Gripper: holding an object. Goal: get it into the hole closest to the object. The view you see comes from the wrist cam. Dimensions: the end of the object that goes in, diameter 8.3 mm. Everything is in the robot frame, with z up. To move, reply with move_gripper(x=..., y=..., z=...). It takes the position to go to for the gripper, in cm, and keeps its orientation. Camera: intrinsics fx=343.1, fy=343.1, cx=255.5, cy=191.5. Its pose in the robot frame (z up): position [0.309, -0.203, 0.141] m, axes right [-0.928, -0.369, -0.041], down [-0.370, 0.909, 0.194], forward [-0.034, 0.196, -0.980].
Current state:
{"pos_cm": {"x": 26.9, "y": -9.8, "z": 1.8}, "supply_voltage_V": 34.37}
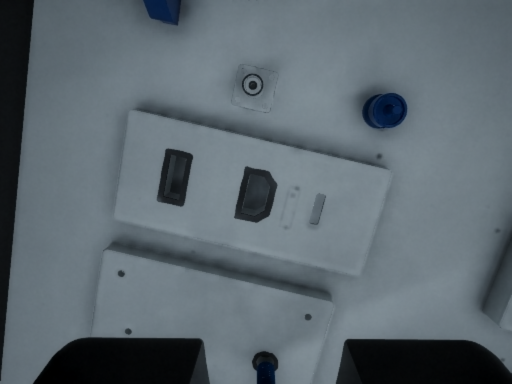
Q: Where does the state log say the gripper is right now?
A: {"x": 26.9, "y": -9.8, "z": 1.8}

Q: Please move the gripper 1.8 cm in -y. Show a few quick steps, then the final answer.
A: Now at {"x": 26.9, "y": -9.8, "z": 1.8}
Move by {"x": 0.0, "y": -1.8, "z": 0.0}
x: 26.9 + 0.0 = 26.9
y: -9.8 - 1.8 = -11.6
z: 1.8 + 0.0 = 1.8
Answer: move_gripper(x=26.9, y=-11.6, z=1.8)
